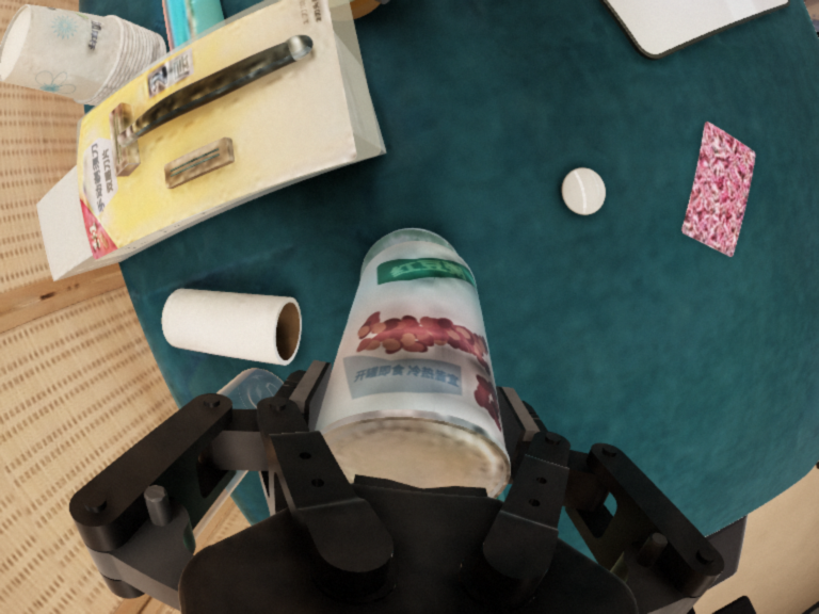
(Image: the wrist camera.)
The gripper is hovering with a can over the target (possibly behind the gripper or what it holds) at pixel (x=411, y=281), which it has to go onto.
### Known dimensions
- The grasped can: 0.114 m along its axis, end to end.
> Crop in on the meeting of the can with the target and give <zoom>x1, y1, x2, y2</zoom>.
<zoom>220, 120, 690, 590</zoom>
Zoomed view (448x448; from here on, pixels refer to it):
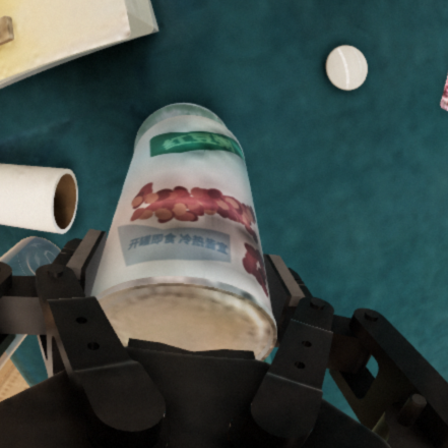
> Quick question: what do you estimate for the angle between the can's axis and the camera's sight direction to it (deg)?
31
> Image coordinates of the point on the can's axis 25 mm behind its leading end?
[187, 192]
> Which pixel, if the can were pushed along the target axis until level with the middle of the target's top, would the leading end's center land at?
[193, 155]
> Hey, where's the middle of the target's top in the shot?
[182, 154]
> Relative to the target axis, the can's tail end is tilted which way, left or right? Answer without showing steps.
right
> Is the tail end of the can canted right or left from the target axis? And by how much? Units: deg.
4 degrees right
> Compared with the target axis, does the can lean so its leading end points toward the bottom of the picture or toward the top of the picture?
up
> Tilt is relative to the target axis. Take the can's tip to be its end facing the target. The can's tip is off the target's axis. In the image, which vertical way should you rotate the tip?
Down
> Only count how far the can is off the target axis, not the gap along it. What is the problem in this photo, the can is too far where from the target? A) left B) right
B
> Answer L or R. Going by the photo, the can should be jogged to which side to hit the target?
L
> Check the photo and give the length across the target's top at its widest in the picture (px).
100
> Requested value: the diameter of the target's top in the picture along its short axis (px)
96
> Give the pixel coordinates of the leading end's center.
[188, 167]
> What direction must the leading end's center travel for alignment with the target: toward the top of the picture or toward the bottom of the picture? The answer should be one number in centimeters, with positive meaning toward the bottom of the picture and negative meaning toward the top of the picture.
-0.09
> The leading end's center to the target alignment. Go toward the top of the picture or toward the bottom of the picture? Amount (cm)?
0.09 cm up
